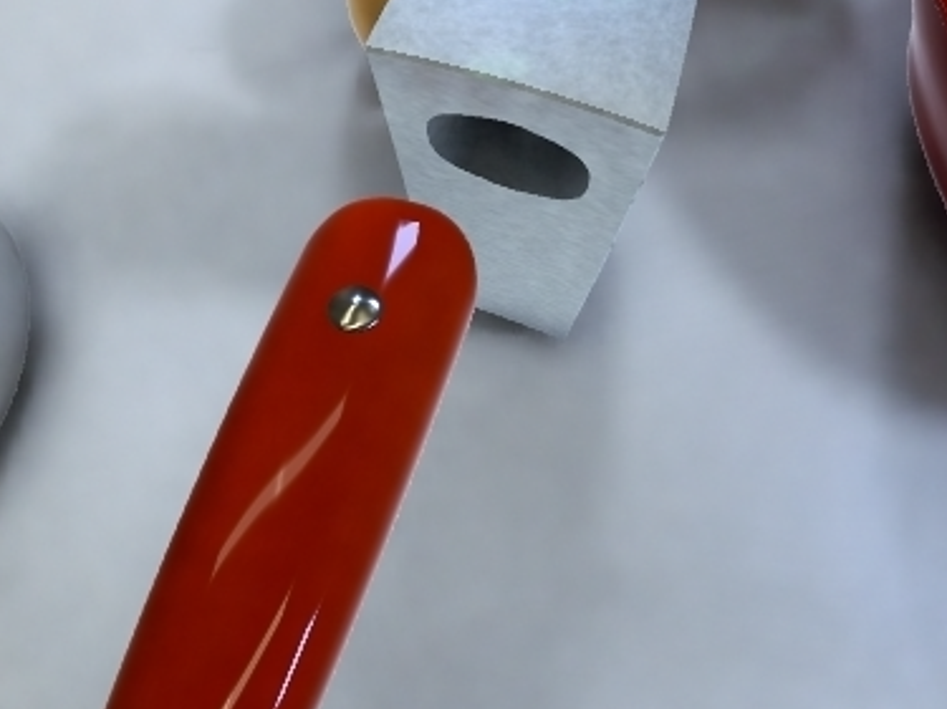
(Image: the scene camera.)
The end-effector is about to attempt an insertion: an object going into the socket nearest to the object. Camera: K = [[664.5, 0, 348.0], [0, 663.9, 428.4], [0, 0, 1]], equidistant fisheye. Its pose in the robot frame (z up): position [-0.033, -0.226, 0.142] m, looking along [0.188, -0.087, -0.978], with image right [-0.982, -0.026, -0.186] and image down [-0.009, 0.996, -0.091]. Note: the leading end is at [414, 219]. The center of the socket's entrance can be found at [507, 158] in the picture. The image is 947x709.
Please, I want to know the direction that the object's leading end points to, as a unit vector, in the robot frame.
[-0.27, -0.91, -0.32]

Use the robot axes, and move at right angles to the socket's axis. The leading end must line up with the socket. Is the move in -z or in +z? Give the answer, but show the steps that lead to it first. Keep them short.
Move right ≈ 7.0 mm, along [-0.92, 0.35, -0.18]
Move away from the camera ≈ 3.1 mm, along [0.17, -0.07, -0.98]
z: 7.0 × -0.18 + 3.1 × -0.98 = -4.3 mm
Answer: -z

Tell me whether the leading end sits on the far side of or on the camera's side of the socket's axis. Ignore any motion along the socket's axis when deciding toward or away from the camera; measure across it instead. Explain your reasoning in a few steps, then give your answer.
Leading end at [414, 219], socket at [507, 158]
Gap along the axis ≈ 12.8 mm
Pushed straight in, it lands at [454, 123]
Its miss has a component of 12.3 px towards the camera
Scale that way ≈ 4.0 px/mm
Offset = 12.3 / 4.0 = 3.1 mm
Answer: Camera's side

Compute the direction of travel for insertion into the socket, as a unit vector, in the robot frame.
[-0.36, -0.93, 0.00]

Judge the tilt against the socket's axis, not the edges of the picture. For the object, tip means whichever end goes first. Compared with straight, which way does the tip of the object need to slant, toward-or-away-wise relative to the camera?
Toward the camera

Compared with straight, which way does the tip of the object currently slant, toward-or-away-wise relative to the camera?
Away from the camera
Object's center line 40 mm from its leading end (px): [264, 580]
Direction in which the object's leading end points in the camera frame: [0.35, -0.87, 0.34]
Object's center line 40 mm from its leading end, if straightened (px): [271, 572]
